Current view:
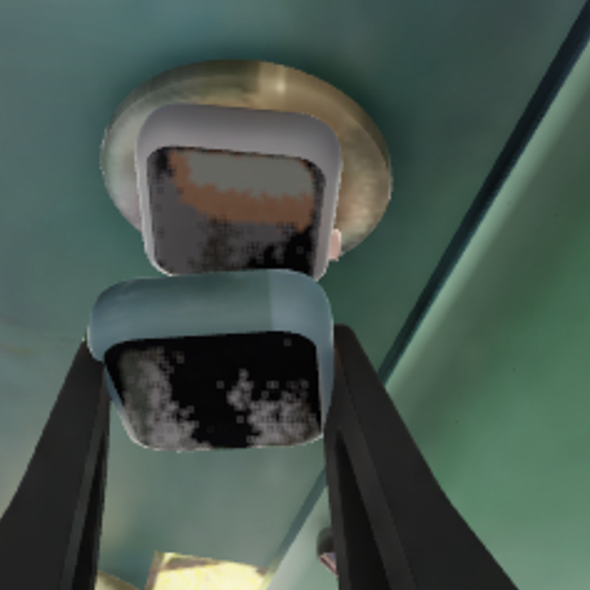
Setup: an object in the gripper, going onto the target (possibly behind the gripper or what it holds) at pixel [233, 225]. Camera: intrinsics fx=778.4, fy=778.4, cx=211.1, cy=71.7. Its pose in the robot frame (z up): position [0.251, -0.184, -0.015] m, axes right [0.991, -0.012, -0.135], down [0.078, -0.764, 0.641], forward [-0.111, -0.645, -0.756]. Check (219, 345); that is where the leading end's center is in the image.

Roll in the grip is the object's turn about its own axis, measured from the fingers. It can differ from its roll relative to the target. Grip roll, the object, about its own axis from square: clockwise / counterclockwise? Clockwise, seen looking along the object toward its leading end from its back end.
Counterclockwise
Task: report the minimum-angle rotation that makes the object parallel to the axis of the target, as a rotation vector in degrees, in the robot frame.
[-1, -8, 0]
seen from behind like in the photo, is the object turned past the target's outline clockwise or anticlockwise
anticlockwise
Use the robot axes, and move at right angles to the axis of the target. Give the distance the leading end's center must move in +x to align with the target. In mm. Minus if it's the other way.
-0.2
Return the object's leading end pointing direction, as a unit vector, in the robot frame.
[-0.13, 0.03, -0.99]
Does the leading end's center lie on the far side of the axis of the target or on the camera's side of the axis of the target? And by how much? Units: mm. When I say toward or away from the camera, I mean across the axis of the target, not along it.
Far side, 3.8 mm
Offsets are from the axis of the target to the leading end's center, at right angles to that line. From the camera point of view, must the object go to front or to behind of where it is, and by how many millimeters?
To front, 3.8 mm
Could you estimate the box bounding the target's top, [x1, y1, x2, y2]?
[141, 145, 331, 293]
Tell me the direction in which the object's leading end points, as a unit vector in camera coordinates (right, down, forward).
[0.00, -0.66, 0.75]
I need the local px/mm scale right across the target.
5.4
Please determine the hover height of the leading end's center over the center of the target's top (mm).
22.2 mm
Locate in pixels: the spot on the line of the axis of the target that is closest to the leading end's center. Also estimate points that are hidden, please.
(218, 332)
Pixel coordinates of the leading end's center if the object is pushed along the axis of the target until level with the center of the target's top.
(234, 238)
